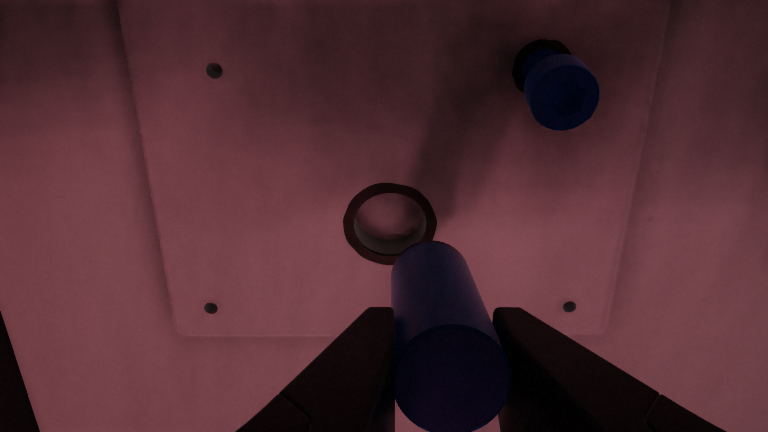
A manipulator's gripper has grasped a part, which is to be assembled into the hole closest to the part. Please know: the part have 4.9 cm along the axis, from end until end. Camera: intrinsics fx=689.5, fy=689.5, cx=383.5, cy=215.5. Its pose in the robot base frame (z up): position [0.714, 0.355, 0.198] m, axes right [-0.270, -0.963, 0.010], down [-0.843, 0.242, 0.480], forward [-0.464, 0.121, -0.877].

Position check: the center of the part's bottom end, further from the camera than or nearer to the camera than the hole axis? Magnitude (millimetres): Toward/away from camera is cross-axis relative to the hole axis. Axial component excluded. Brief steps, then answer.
Leading end at (430, 278), hole at (390, 225)
Gap along the axis ≈ 24.1 mm
Pushed straight in, it lands at (423, 220)
Its miss has a component of 2.3 px nearer to the camera
Scale that way ≈ 3.71 px/mm
Offset = 2.3 / 3.71 = 0.6 mm
Answer: Nearer, 0.6 mm
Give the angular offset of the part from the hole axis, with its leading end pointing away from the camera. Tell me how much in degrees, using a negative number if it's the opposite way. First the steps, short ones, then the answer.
If it were straight, the part would be seen about 34° from end-on
It's seen about 16° from end-on
Its tail end leans 34 - 16 = 18° nearer to the camera, so its leading end points further from the camera
Answer: 18
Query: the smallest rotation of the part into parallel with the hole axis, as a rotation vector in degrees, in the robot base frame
[-4, -17, 0]
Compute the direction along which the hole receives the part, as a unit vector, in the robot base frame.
[0.00, 0.00, -1.00]
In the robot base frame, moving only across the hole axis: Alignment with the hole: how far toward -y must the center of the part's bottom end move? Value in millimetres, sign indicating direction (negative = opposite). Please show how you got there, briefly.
Move to the right ≈ -7.8 mm, along [-0.19, -0.98, 0.00]
Move further from the camera ≈ 0.6 mm, along [-0.98, 0.19, 0.00]
y: -7.8 × -0.98 + 0.6 × 0.19 = 7.8 mm
Answer: -7.8
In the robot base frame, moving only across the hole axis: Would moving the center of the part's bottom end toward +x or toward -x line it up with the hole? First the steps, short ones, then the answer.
Move to the right ≈ -7.8 mm, along [-0.19, -0.98, 0.00]
Move further from the camera ≈ 0.6 mm, along [-0.98, 0.19, 0.00]
x: -7.8 × -0.19 + 0.6 × -0.98 = 0.9 mm
Answer: +x
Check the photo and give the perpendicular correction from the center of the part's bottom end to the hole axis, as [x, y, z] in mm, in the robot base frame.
[0.9, 7.8, 0.0]
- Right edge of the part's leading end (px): (469, 274)
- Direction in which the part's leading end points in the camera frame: [0.01, -0.19, 0.98]
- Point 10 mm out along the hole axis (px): (391, 247)
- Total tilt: 18°
